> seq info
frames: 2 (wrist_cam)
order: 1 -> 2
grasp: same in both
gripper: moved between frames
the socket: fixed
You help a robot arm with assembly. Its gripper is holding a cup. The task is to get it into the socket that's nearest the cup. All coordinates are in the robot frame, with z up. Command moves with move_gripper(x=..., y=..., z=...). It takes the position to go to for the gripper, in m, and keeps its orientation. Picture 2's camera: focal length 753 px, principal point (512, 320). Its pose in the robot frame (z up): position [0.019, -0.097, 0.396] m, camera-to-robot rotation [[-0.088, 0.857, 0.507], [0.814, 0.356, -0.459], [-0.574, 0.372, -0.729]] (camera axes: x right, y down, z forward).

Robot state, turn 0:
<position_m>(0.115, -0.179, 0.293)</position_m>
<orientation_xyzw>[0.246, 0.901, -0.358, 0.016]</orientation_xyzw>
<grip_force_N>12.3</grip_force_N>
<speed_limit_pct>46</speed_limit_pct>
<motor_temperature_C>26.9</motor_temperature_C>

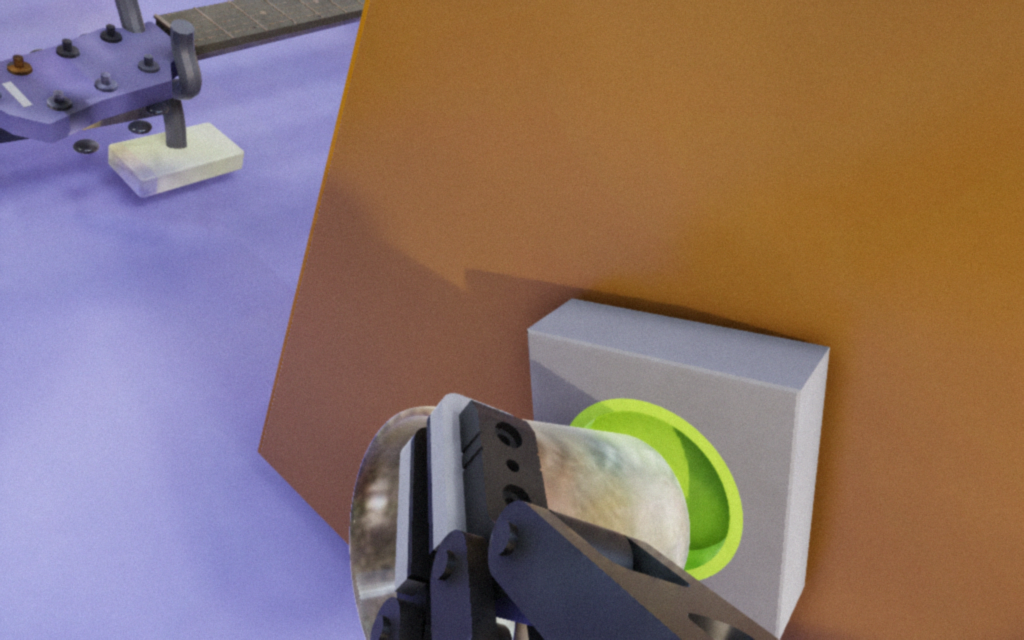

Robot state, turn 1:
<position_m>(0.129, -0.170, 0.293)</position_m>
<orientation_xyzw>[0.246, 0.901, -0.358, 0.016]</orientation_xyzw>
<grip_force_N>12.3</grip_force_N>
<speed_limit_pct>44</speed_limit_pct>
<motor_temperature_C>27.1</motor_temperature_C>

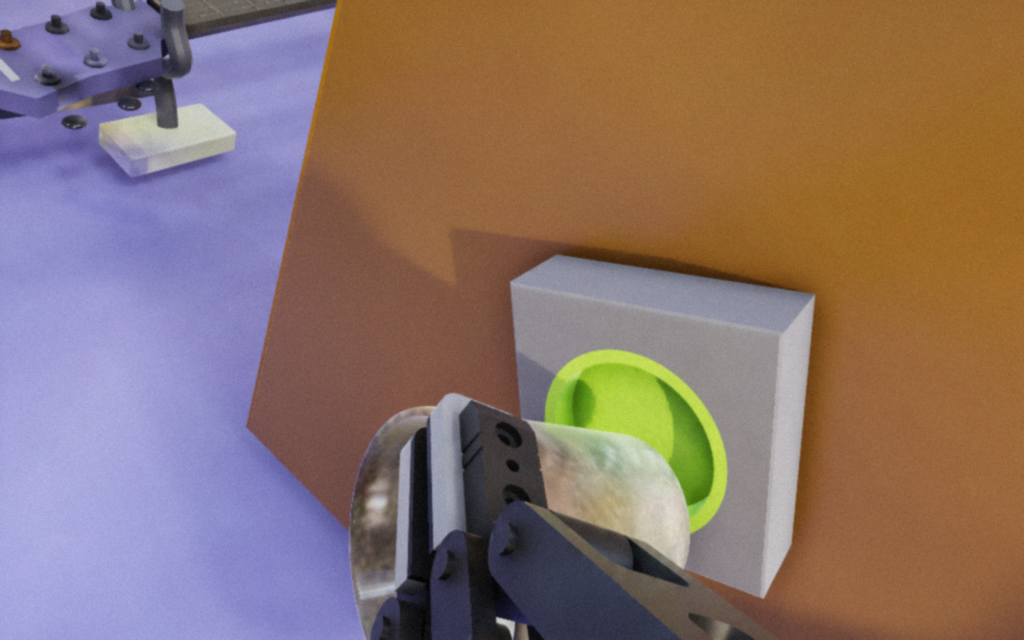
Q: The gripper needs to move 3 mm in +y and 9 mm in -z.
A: move_gripper(x=0.129, y=-0.167, z=0.284)
